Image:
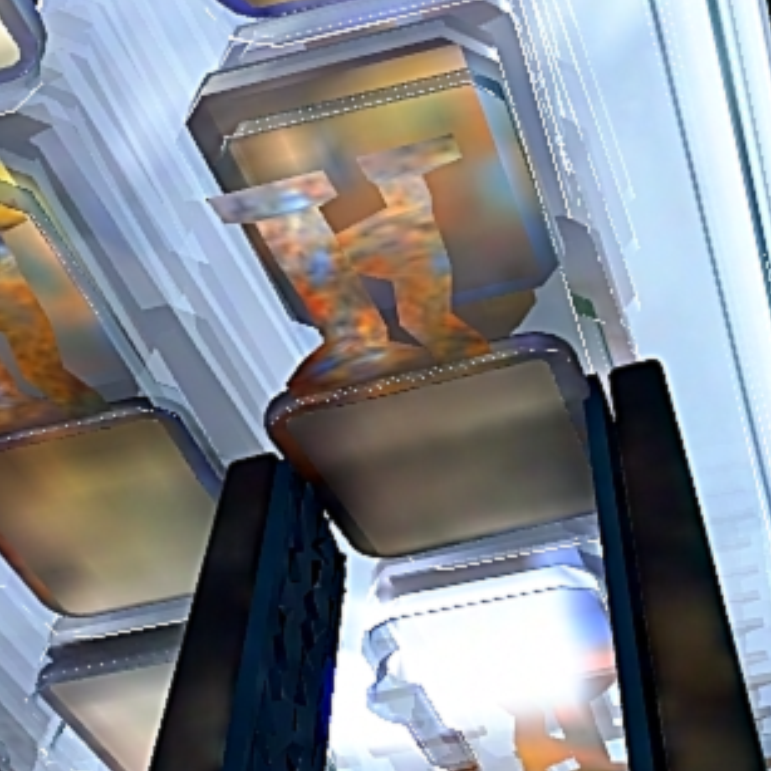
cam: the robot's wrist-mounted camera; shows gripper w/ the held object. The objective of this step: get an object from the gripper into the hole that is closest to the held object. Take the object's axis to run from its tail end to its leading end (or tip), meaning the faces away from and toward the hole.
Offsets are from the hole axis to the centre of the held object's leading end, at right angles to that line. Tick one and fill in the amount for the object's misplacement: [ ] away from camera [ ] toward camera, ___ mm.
Away from camera, 5 mm
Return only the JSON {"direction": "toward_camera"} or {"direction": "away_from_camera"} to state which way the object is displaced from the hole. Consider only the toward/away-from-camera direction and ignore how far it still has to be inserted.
{"direction": "away_from_camera"}
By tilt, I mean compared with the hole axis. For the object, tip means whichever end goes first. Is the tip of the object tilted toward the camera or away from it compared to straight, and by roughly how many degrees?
Toward the camera, 9°
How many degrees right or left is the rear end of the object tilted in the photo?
5° right.
